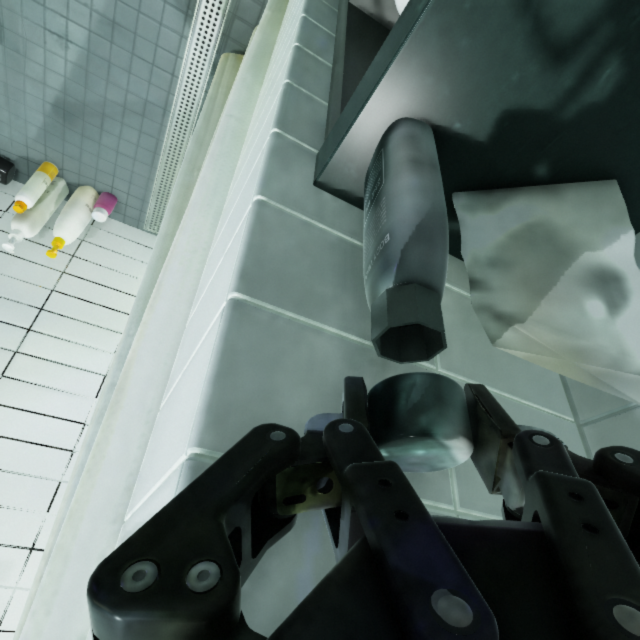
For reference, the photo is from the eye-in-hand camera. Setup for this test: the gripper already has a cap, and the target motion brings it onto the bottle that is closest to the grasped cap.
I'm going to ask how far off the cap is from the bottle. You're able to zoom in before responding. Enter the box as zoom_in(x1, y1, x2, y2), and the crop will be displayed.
zoom_in(290, 240, 540, 490)
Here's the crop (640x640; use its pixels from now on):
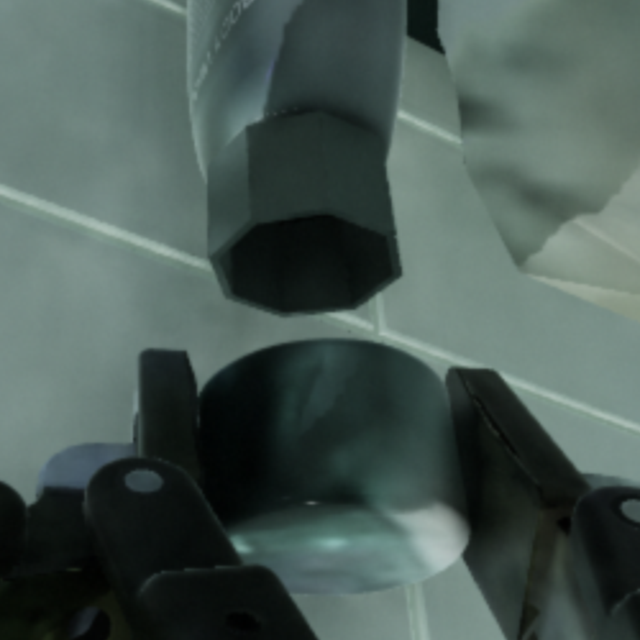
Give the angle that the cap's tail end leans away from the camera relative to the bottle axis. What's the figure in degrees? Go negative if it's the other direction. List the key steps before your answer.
Leading end at [318, 396]
20 mm back along its center line: [331, 529]
If it were straight, that would be at [329, 530]
The difference has a component of 0.1 px closer to the camera
At about 2.78 px/mm, that's 0.1 / 2.78 = 0.0 mm
Its tail end leans asin(0.0 / 20) = 0° that way
Final answer: 0
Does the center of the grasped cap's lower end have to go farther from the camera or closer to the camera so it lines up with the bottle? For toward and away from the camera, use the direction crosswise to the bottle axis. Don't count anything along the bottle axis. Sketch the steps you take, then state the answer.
Leading end at [318, 396], bottle at [307, 267]
Gap along the axis ≈ 24.5 mm
Pushed straight on, it lands at [305, 258]
Its miss has a component of 8.9 px closer to the camera
Scale that way ≈ 3.52 px/mm
Offset = 8.9 / 3.52 = 2.5 mm
Final answer: Farther
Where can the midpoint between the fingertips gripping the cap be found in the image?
[309, 411]
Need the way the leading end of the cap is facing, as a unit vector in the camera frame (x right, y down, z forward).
[0.05, -0.79, 0.61]
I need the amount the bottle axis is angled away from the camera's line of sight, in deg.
56
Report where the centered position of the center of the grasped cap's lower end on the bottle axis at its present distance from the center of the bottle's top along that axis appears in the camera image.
[319, 404]
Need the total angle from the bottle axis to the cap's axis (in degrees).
1
